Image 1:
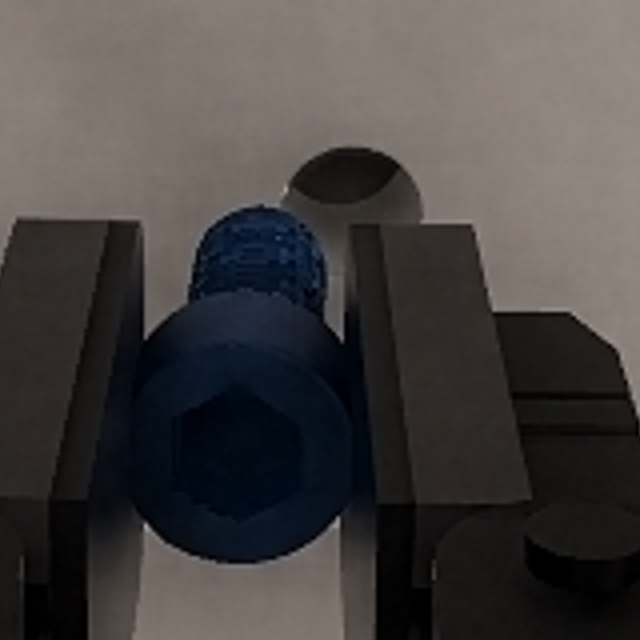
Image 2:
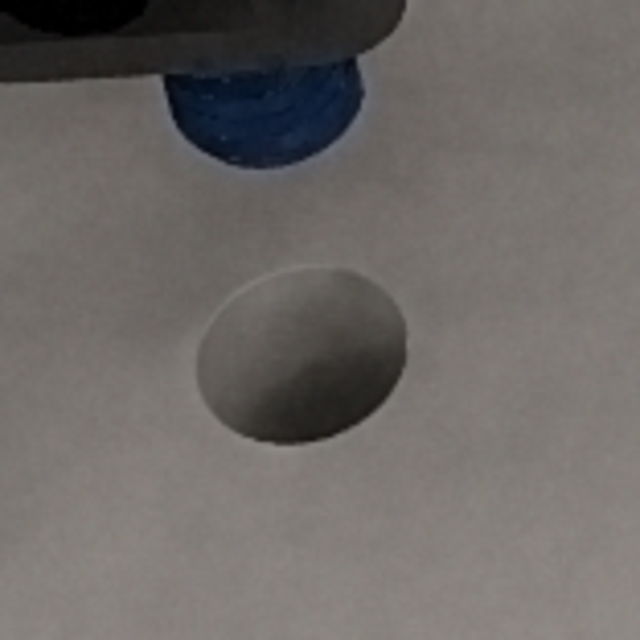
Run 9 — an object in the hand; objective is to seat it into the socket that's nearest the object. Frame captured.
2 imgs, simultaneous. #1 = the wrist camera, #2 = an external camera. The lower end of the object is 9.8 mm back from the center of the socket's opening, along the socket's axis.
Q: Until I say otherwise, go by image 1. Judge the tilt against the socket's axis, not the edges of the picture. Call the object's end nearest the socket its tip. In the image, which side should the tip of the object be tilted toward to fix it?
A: Left
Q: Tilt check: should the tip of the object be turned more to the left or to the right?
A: left
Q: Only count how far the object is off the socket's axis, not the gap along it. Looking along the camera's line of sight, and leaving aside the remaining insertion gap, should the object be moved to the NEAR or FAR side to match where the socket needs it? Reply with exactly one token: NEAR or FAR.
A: FAR
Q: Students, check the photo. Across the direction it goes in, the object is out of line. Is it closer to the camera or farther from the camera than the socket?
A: Closer
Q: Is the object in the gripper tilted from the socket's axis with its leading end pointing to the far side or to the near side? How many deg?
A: 1° to the far side
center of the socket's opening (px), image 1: [351, 214]
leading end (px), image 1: [260, 269]
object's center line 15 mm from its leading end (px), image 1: [249, 361]
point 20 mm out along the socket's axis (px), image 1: [370, 333]
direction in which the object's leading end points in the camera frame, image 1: [0.03, -0.29, 0.96]
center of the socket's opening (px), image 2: [300, 352]
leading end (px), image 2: [267, 98]
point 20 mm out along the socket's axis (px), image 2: [208, 72]
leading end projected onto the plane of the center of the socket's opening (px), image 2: [311, 234]
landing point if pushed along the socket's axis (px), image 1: [256, 214]
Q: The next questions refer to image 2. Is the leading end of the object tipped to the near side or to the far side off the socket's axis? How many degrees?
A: 3° to the near side
